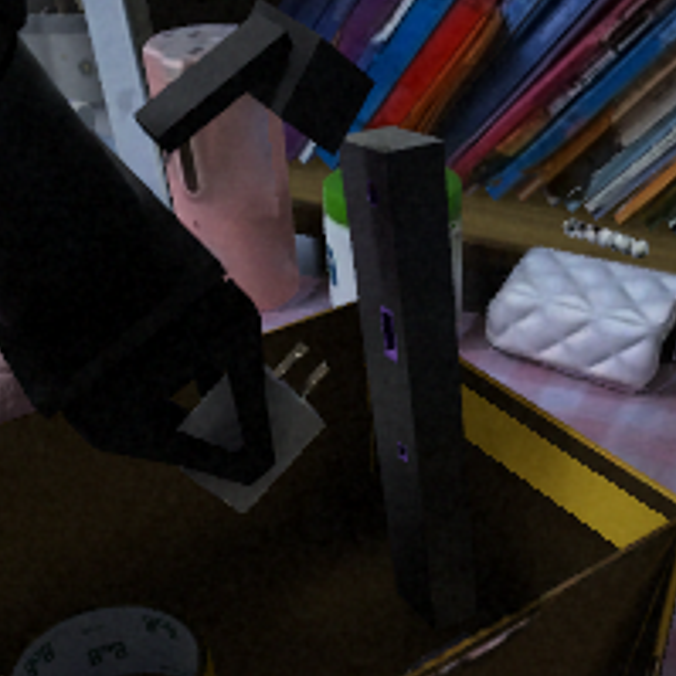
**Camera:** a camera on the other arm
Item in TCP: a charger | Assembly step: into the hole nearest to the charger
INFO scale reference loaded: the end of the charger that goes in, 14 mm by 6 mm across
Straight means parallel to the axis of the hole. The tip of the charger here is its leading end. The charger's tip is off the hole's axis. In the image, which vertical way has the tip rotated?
Up
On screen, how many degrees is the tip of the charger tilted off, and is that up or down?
30°, up
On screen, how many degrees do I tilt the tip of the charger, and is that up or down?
30°, down
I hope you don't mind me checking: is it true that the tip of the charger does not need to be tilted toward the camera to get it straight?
Yes
